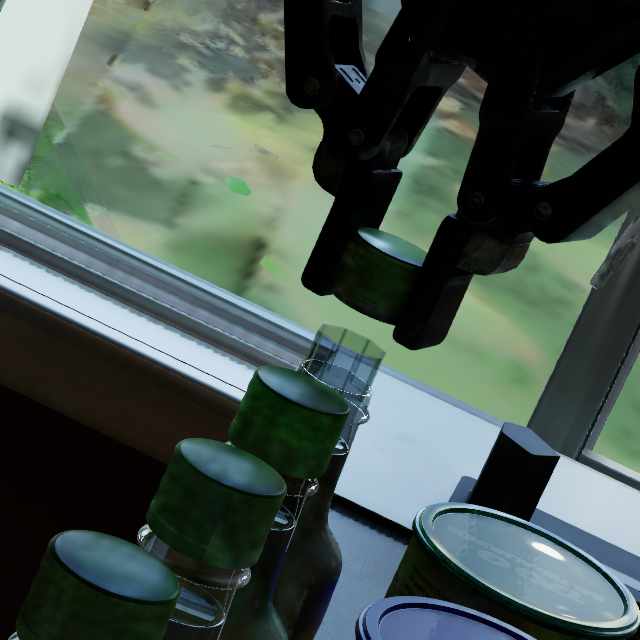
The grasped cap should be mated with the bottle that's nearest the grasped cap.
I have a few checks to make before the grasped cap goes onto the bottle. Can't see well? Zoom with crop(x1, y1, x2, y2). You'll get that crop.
crop(280, 190, 480, 390)
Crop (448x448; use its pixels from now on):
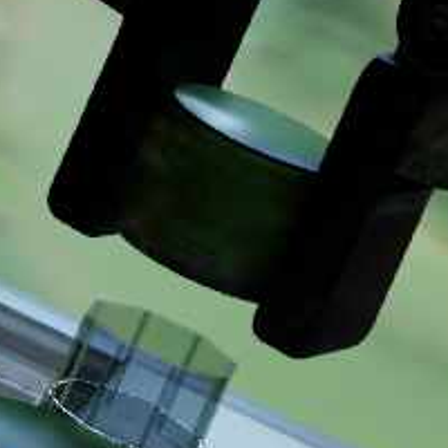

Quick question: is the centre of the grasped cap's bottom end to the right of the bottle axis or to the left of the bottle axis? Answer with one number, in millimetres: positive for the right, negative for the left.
0.9

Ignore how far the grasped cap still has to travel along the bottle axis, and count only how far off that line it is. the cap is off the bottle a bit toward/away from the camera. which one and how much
away, 1.8 mm

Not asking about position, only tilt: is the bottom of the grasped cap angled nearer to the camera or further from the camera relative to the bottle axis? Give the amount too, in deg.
0 deg

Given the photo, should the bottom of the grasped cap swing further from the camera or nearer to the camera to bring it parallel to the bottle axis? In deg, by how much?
0 deg

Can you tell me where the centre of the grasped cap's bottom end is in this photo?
(205, 257)

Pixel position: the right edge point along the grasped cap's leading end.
(301, 301)

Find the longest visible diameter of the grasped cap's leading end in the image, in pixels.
211 px

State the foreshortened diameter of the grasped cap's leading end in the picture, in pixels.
54 px

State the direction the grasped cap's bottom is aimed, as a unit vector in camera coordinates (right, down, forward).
[-0.39, 0.88, 0.27]

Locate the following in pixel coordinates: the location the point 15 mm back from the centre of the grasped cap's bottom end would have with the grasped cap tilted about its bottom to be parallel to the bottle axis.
(253, 147)

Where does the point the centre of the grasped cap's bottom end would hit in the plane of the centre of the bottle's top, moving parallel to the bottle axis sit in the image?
(170, 337)

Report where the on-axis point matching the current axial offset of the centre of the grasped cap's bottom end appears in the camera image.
(197, 258)
